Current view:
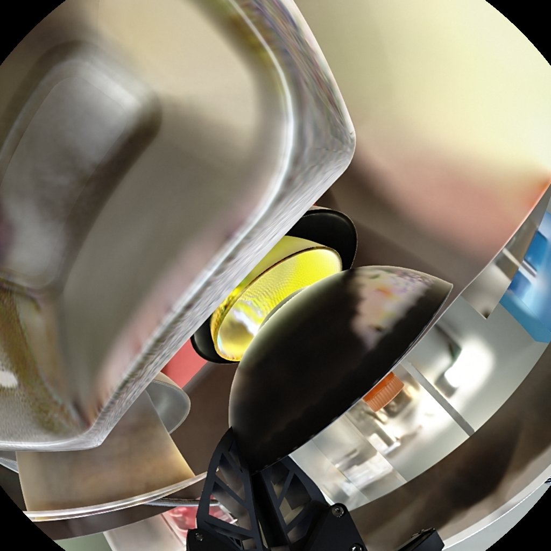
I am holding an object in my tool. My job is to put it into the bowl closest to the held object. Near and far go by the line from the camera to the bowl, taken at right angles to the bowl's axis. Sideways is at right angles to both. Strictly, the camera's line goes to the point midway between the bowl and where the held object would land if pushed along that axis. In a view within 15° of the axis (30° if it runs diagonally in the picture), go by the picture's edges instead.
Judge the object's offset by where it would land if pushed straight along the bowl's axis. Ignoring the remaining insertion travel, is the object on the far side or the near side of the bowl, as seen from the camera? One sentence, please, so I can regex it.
It is on the far side.

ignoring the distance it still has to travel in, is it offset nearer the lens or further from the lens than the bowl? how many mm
further from the lens, 6 mm

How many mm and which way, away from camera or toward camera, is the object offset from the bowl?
6 mm away from the camera.
